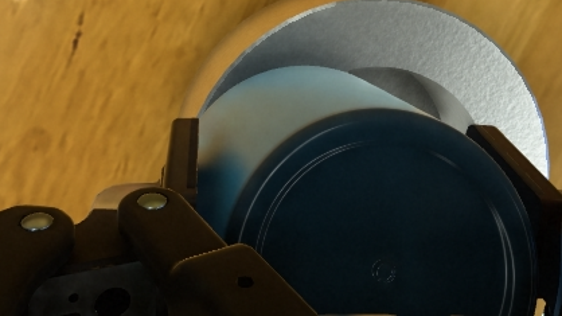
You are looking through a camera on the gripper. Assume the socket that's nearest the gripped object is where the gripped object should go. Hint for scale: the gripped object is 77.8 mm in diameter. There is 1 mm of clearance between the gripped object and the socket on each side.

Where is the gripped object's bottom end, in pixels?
(305, 198)
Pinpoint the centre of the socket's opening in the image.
(372, 188)
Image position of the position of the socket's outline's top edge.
(375, 66)
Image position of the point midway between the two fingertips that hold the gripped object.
(327, 145)
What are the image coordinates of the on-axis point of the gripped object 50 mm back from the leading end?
(342, 233)
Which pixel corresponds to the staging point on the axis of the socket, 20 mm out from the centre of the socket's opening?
(395, 213)
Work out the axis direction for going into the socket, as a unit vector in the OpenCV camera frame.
[-0.14, -0.12, 0.98]
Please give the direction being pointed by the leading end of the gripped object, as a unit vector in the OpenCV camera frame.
[-0.06, 0.11, 0.99]
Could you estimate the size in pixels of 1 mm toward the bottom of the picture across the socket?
3.0
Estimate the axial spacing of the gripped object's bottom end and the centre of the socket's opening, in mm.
15.8 mm
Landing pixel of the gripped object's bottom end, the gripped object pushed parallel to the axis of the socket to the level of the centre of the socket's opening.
(293, 180)
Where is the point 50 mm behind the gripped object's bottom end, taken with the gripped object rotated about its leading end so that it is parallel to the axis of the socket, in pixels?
(361, 284)
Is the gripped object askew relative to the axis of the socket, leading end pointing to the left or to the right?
right
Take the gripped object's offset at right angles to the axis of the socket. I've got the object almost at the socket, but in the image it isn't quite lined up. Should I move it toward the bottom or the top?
bottom
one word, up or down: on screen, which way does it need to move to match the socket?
down
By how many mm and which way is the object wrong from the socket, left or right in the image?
26.0 mm left
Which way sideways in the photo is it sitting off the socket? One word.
left
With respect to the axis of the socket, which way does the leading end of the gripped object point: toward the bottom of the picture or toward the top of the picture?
down
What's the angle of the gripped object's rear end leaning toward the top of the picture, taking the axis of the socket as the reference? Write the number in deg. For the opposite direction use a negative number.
13
